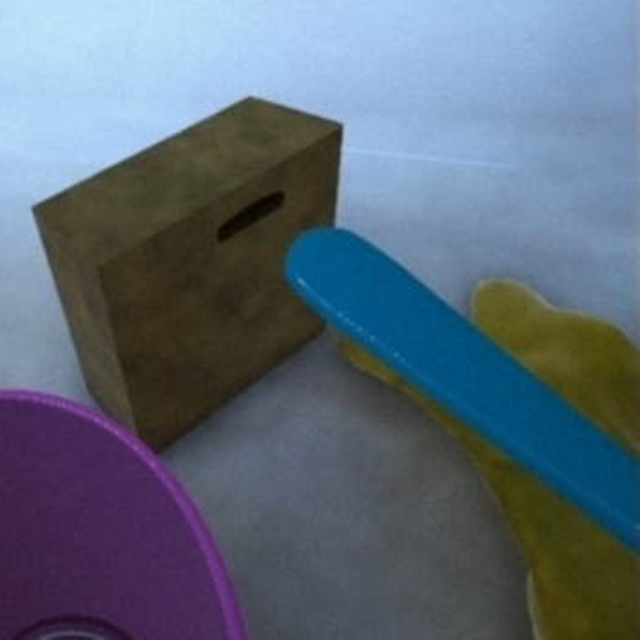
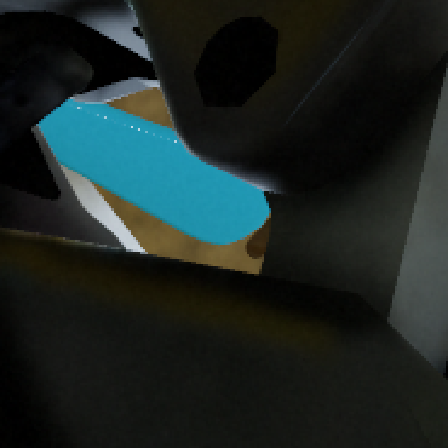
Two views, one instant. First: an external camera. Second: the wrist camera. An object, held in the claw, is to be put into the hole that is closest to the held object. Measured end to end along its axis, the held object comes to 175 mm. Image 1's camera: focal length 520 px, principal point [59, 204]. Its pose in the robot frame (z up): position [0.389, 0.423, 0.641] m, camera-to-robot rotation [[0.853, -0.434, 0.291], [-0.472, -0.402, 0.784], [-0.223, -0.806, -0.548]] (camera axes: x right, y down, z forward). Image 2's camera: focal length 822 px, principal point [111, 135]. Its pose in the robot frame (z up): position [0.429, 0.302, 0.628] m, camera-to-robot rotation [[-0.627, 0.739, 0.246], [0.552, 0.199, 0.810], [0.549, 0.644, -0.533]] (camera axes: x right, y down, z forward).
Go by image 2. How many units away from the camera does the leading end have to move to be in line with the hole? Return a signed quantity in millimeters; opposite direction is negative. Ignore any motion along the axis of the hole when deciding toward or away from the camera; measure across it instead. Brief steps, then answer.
Image 2: leading end at [258, 218], hole at [281, 223]
Image 1: leading end at [298, 238], hole at [251, 214]
Let g be the gap along the axis, d the offset away from image 2's camera, and s the offset downward in image 2
s ≈ 0.0 mm
In image 2 it looks 5.5 mm out along the axis: 0.4 g + 0.92 d = 5.5
In image 1 it looks 12.1 mm out along the axis: 0.83 g + 0.54 d + 0.12 s = 12.1
Solving: g = 14.9 mm, d = -0.5 mm
Final answer: 0.5
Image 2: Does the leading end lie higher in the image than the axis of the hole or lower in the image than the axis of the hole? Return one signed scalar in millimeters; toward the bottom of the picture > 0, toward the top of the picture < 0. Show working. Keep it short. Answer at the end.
Leading end at [258, 218], hole at [281, 223]
Gap along the axis ≈ 14.9 mm
Pushed straight in, it lands at [282, 224]
Its miss has a component of 0.1 px toward the bottom of the picture
Scale that way ≈ 3.83 px/mm
Offset = 0.1 / 3.83 = 0.0 mm
Final answer: 0.0
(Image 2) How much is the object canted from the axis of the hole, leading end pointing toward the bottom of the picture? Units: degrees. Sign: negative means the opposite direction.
7
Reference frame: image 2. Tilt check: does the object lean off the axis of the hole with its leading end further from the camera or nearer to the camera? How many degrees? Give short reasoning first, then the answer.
Leading end at [258, 218]
50 mm back along its center line: [112, 151]
If it were straight, that would be at [153, 191]
The difference has a component of 55.6 px further from the camera
At about 4.05 px/mm, that's 55.6 / 4.05 = 13.7 mm
Its back end leans asin(13.7 / 50) = 16° that way, so its leading end points nearer to the camera
Final answer: 16° nearer
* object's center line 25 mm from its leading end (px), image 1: [394, 312]
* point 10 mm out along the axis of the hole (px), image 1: [282, 230]
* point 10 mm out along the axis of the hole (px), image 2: [265, 219]
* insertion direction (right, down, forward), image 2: [0.56, 0.19, 0.81]
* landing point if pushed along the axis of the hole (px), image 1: [251, 213]
